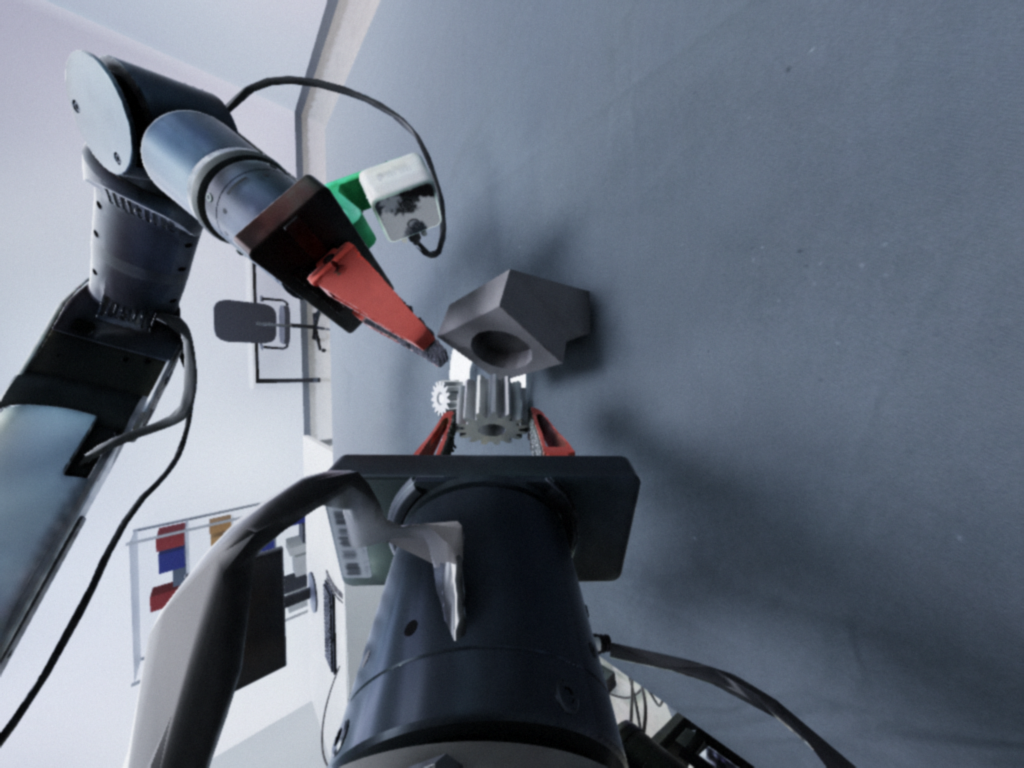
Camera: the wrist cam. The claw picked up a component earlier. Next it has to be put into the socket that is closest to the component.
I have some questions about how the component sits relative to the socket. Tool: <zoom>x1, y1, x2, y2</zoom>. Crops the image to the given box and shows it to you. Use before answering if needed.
<zoom>410, 270, 590, 450</zoom>
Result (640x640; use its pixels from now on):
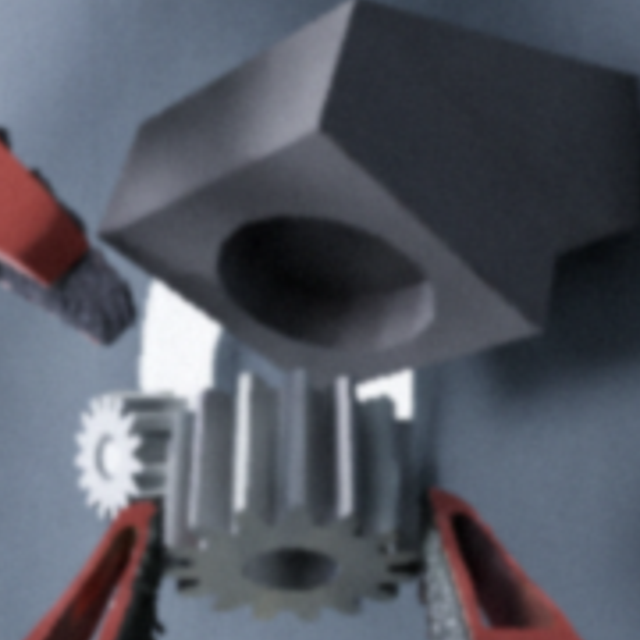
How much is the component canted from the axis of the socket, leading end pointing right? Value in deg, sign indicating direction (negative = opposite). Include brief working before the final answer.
Leading end at (292, 438)
20 mm back along its center line: (291, 541)
If it were straight, that would be at (265, 542)
The difference has a component of 24.9 px right
At about 6.07 px/mm, that's 24.9 / 6.07 = 4.1 mm
Its back end leans asin(4.1 / 20) = 12° that way, so its leading end points left
Answer: -12
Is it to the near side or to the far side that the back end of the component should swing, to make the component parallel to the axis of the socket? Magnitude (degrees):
far side, 6 deg
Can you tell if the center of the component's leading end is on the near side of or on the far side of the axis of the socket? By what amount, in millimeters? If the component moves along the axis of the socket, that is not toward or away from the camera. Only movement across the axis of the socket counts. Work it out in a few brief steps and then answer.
Leading end at (292, 438), socket at (324, 288)
Gap along the axis ≈ 41.2 mm
Pushed straight in, it lands at (341, 251)
Its miss has a component of 40.0 px to the near side
Scale that way ≈ 2.94 px/mm
Offset = 40.0 / 2.94 = 13.6 mm
Answer: near side, 13.6 mm
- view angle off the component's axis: 58 deg
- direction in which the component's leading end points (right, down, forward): [-0.02, -0.83, 0.55]
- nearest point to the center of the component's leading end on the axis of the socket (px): (276, 468)
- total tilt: 13 deg
